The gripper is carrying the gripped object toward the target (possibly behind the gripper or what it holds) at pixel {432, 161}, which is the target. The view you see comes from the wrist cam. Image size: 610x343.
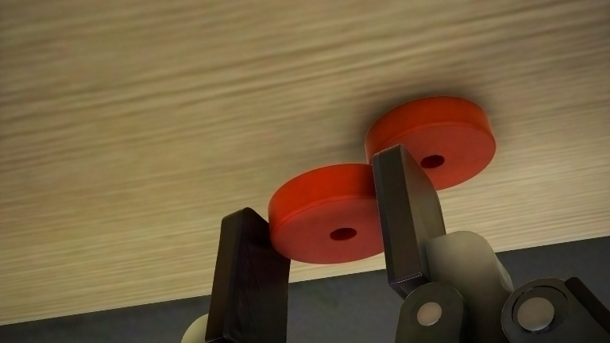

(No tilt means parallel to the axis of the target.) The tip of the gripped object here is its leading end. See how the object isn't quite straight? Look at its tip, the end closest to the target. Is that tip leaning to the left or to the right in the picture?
Left
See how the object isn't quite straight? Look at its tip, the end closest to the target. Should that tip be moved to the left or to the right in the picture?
Right
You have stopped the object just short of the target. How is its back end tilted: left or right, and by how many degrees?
Right, 2°
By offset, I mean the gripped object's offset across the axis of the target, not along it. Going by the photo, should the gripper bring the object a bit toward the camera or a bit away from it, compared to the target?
A bit away from the camera, 12.7 mm.
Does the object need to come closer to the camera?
No.
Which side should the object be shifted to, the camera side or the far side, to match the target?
The far side, 12.7 mm.
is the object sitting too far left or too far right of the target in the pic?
too far left
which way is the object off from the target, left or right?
left
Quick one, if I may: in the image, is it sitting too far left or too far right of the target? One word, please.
left
